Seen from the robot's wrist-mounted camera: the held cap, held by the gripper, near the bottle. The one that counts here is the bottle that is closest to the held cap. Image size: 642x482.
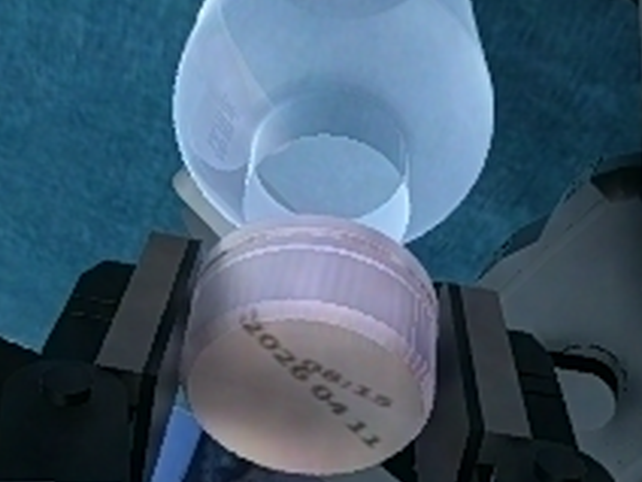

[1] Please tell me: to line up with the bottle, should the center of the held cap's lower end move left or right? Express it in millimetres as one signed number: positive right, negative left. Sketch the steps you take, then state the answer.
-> Leading end at (315, 304), bottle at (326, 208)
Gap along the axis ≈ 22.5 mm
Pushed straight on, it lands at (324, 218)
Its miss has a component of 0.8 px left
Scale that way ≈ 6.64 px/mm
Offset = 0.8 / 6.64 = 0.1 mm
So: +0.1

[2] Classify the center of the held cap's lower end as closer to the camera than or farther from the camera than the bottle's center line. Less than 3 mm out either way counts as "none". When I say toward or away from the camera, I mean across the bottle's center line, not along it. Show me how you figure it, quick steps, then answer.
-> Leading end at (315, 304), bottle at (326, 208)
Gap along the axis ≈ 22.5 mm
Pushed straight on, it lands at (324, 218)
Its miss has a component of 9.6 px farther from the camera
Scale that way ≈ 5.7 px/mm
Offset = 9.6 / 5.7 = 1.7 mm
So: none

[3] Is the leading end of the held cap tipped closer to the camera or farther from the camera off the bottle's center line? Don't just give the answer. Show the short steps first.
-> If it were straight, the held cap would be seen about 35° from end-on
It's seen about 46° from end-on
Its back end leans 46 - 35 = 11° farther from the camera, so its leading end points closer to the camera
So: Closer
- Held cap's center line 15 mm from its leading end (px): (303, 390)
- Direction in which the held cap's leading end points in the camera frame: [0.10, -0.63, 0.77]
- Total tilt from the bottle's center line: 11°
